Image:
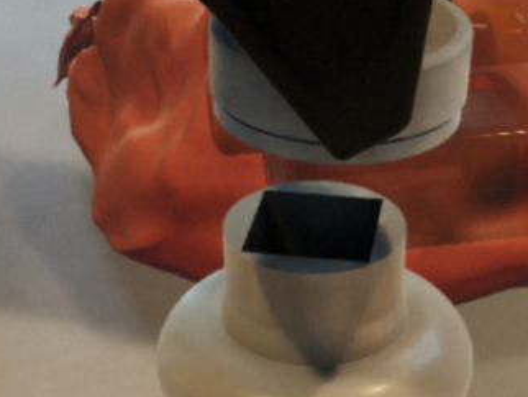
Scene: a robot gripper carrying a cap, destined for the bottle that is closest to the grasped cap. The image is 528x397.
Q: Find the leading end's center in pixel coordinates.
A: x=337, y=106

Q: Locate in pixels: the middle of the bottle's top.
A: x=314, y=224

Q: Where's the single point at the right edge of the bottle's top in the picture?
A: x=407, y=225

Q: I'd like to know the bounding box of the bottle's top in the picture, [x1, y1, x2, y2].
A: [223, 181, 405, 273]

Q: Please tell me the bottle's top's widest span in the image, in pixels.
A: 183 px

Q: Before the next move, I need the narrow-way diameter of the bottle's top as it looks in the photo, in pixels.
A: 93 px

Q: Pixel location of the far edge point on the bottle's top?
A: x=315, y=180

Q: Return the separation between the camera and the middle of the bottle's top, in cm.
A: 21.3 cm

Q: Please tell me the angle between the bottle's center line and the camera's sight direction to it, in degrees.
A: 60°

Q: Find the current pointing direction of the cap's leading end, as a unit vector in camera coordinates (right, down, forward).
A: [-0.02, 0.85, 0.53]

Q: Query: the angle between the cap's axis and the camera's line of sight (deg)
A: 65°

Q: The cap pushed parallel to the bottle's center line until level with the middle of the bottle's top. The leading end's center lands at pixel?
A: x=335, y=240

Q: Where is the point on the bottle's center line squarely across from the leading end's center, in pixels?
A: x=314, y=93

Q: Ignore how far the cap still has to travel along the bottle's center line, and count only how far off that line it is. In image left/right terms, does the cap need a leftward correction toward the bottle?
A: Yes

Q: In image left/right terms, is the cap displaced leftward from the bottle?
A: No

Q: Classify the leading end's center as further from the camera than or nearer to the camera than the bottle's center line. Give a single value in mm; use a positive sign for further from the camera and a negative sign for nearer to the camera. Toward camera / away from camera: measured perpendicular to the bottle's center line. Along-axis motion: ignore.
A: -5.1

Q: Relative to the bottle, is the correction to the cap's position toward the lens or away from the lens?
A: Away from the lens
